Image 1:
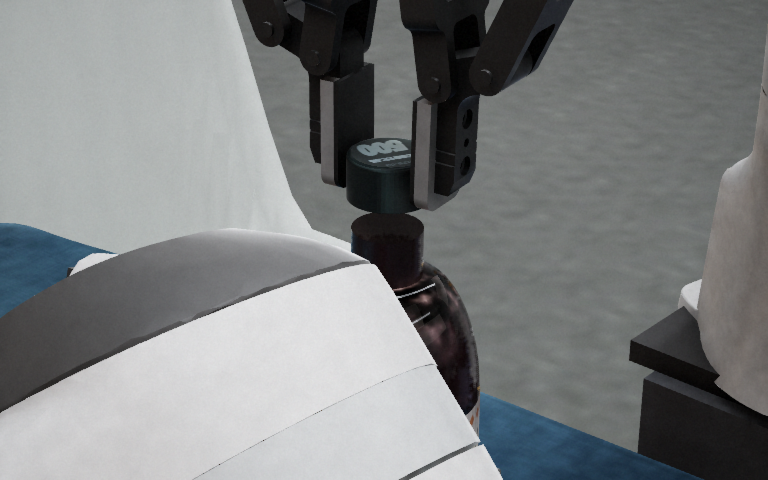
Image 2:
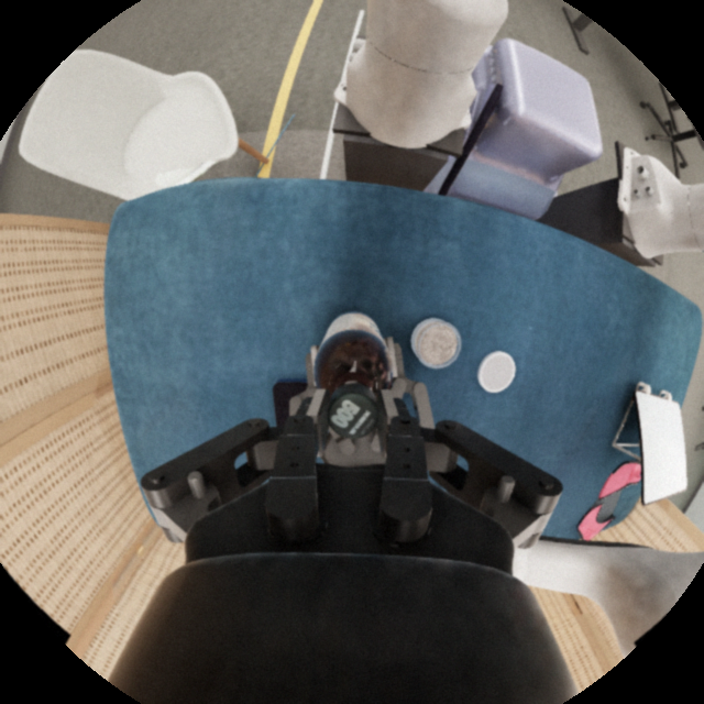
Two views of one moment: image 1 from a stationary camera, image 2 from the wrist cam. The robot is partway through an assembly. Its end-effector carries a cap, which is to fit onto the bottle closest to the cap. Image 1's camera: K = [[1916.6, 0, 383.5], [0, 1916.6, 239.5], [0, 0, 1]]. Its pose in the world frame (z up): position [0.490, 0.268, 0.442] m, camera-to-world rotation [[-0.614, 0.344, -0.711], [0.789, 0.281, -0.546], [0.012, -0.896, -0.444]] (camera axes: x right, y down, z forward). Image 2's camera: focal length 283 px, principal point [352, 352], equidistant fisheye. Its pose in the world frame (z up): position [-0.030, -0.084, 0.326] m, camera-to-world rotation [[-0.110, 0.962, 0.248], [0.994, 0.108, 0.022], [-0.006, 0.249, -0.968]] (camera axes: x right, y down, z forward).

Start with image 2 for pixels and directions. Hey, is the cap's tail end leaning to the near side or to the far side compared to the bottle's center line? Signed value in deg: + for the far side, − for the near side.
-1
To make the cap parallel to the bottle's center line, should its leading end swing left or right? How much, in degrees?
1° left
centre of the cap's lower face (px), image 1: [389, 196]
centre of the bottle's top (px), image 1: [387, 227]
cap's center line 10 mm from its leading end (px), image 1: [389, 168]
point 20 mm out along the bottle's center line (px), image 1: [388, 171]
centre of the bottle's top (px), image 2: [353, 399]
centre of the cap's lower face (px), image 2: [353, 405]
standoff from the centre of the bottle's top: 10.7 mm
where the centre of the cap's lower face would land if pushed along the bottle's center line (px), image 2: [353, 398]
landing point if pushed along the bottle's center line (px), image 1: [388, 226]
